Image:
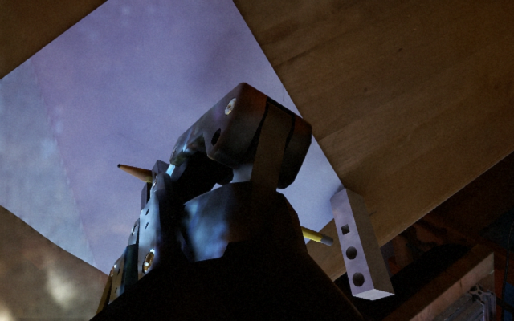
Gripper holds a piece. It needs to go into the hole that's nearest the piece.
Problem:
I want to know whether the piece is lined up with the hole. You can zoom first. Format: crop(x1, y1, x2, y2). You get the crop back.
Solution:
crop(290, 200, 390, 300)
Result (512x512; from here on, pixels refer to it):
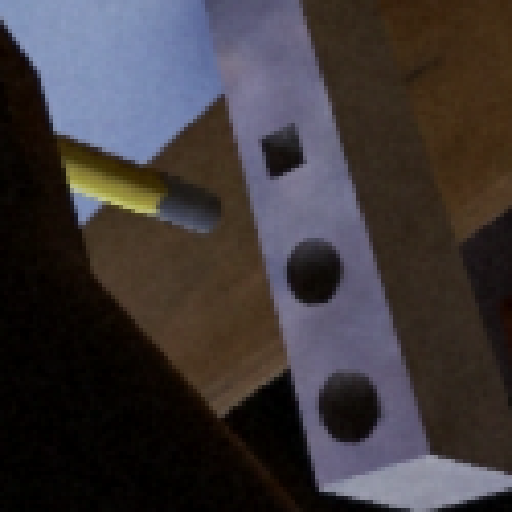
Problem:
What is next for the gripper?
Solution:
Shift the piece 0.36 cm toward the bottom of the picture and 0.23 cm away from the viewer. Then slide it straight in.
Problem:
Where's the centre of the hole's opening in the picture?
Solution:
(313, 271)
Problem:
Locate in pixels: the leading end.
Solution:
(207, 212)
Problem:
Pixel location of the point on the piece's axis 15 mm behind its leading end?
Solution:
(146, 190)
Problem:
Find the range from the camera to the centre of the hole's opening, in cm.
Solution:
28.3 cm
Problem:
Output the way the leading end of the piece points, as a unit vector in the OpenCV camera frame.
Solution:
[0.79, 0.38, 0.49]
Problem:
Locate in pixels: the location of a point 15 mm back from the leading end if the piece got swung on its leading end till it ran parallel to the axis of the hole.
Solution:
(145, 190)
